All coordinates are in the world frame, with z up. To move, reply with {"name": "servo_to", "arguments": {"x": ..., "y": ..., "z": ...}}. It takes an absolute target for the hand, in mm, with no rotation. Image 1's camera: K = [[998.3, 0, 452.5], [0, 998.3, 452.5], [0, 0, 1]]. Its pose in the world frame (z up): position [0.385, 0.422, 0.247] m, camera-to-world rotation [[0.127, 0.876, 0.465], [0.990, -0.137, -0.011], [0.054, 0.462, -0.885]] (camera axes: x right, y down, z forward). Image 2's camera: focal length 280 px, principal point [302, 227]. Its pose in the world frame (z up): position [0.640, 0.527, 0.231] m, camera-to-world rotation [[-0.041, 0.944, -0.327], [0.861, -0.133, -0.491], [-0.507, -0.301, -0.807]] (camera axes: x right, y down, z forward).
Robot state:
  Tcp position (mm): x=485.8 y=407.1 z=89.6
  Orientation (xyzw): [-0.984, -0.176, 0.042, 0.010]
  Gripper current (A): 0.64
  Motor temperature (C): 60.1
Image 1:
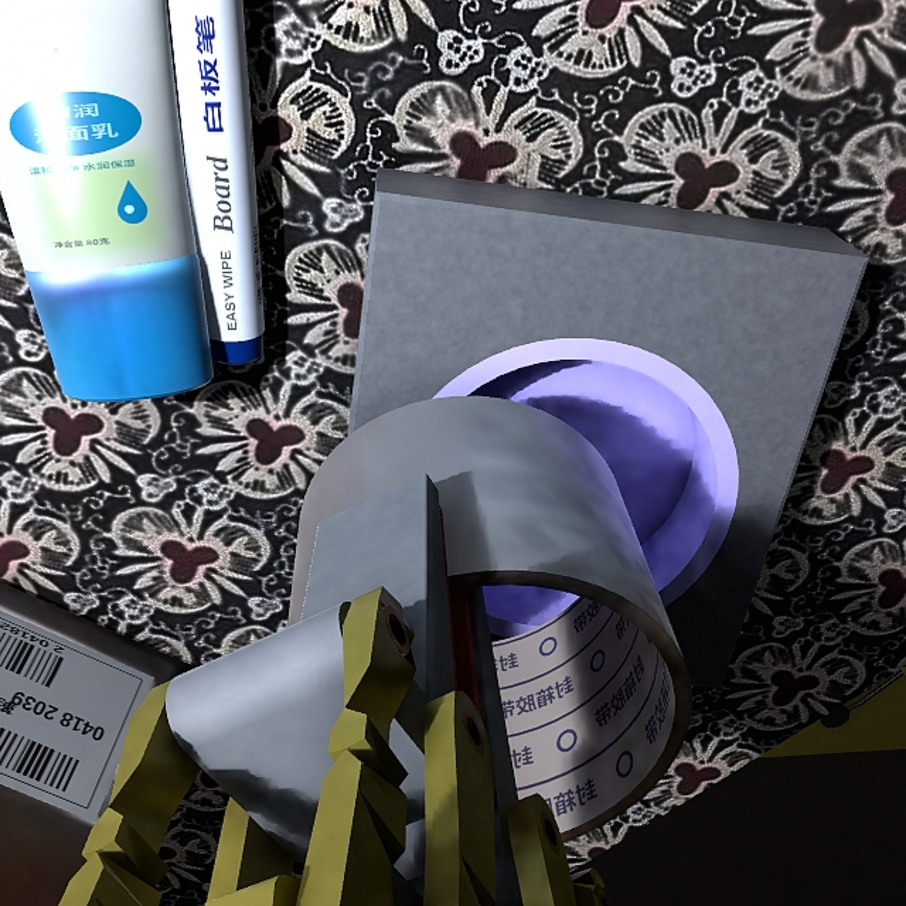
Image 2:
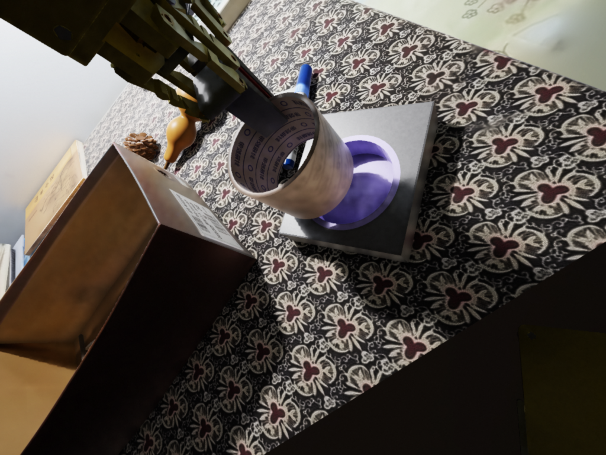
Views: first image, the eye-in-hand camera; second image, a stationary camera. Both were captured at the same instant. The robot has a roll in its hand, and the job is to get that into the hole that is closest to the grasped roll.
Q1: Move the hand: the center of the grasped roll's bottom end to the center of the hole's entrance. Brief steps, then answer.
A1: Now at x=485.8 y=407.1 z=89.6
Move by x=3.9 y=26.8 z=-15.3
x: 485.8 + 3.9 = 489.7
y: 407.1 + 26.8 = 433.9
z: 89.6 - 15.3 = 74.3
=> {"name": "servo_to", "arguments": {"x": 489.7, "y": 433.9, "z": 74.3}}
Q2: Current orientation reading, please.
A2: [-0.984, -0.176, 0.042, 0.010]
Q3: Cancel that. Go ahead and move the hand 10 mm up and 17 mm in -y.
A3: {"name": "servo_to", "arguments": {"x": 485.8, "y": 390.1, "z": 99.6}}
